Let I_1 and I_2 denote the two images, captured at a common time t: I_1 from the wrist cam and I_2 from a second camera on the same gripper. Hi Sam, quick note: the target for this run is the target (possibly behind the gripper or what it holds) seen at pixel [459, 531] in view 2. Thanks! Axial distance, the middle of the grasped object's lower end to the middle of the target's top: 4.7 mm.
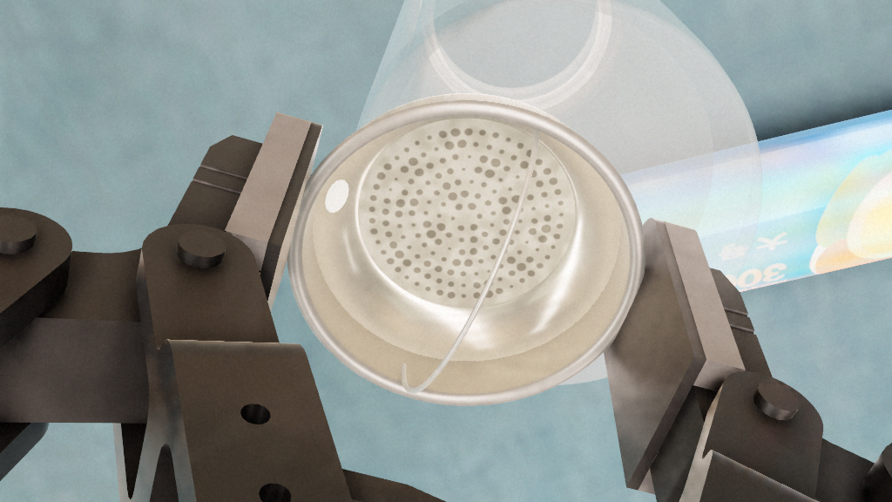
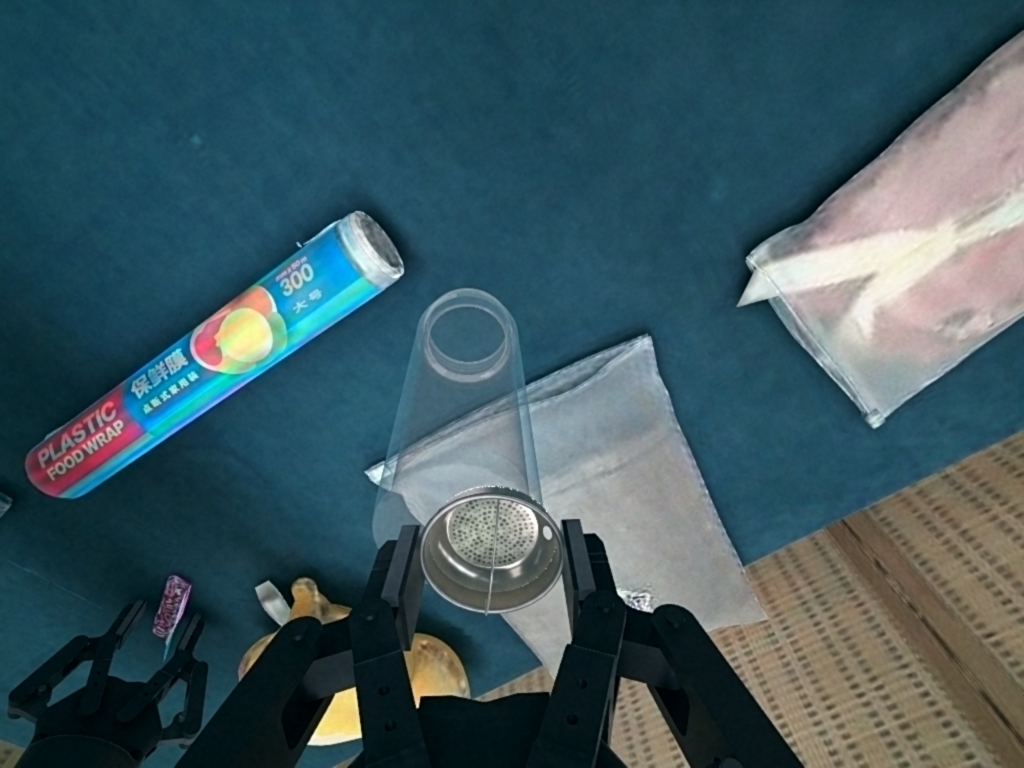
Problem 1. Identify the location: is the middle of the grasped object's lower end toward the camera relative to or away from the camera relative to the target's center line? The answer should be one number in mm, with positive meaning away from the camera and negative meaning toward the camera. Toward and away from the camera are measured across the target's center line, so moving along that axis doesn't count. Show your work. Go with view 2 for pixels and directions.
View 2: leading end at (493, 530), target at (459, 531)
View 1: leading end at (466, 216), target at (553, 204)
Let g be the gap along the axis, d the offset away from view 2's camera, and s the offset to the right in view 2
s ≈ 12.8 mm
In view 2 it looks -0.7 mm out along the axis: 0.72 g + 0.7 d - 0.03 s = -0.7
In view 1 it looks -0.8 mm out along the axis: 0.34 g - 0.79 d - 0.52 s = -0.8
Solving: g = 4.8 mm, d = -5.4 mm
So: -5.4
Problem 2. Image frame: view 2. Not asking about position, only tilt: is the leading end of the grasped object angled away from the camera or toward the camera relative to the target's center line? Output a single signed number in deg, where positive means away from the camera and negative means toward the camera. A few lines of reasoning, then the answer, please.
If it were straight, the grasped object would be seen about 46° from end-on
It's seen about 37° from end-on
Its back end leans 46 - 37 = 9° toward the camera, so its leading end points away from the camera
So: 9
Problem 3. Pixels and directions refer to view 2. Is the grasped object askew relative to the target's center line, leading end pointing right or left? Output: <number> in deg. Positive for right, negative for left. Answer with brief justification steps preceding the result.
Leading end at (493, 530)
30 mm back along its center line: (490, 588)
If it were straight, that would be at (495, 598)
The difference has a component of 5.0 px left
At about 3.08 px/mm, that's 5.0 / 3.08 = 1.6 mm
Its back end leans asin(1.6 / 30) = 3° that way, so its leading end points right
So: 3
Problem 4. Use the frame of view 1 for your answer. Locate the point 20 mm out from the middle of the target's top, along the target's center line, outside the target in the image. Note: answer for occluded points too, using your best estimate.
(562, 251)
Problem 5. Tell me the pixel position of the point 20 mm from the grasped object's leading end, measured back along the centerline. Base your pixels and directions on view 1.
(464, 287)
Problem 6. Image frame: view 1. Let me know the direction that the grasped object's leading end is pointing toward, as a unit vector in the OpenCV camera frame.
[0.03, -0.52, 0.85]
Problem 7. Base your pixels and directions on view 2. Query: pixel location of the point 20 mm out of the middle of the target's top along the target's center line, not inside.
(457, 573)
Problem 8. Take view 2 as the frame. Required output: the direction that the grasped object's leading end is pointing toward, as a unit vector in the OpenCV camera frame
[0.00, -0.37, 0.93]
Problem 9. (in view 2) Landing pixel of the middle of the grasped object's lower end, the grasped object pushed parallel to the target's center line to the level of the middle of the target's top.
(492, 520)
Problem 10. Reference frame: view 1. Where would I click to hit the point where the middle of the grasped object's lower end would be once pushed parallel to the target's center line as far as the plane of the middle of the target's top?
(466, 206)
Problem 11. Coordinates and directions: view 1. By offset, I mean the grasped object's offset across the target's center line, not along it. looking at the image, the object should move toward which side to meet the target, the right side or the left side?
the right side
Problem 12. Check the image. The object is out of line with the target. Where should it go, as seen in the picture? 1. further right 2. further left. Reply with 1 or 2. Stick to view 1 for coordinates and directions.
1
